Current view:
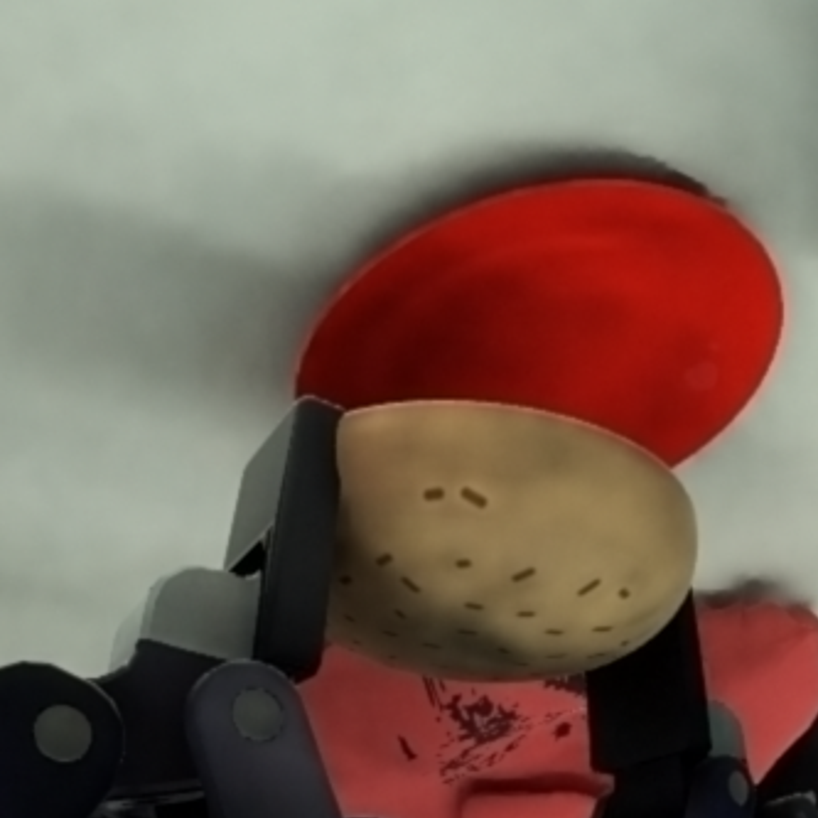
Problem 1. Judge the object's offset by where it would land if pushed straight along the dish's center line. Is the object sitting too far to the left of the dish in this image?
Yes
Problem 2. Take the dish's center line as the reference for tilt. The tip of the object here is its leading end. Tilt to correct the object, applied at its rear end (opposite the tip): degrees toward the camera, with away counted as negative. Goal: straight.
2°
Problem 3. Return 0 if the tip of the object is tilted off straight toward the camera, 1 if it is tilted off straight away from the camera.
0
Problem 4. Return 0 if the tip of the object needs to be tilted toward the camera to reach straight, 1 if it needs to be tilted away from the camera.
1
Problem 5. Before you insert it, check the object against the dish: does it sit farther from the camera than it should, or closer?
Closer
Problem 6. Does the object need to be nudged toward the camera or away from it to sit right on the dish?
Away from it
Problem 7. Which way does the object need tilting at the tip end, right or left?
Left
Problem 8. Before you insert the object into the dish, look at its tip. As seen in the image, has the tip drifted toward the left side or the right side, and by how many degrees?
The right side, 14 degrees
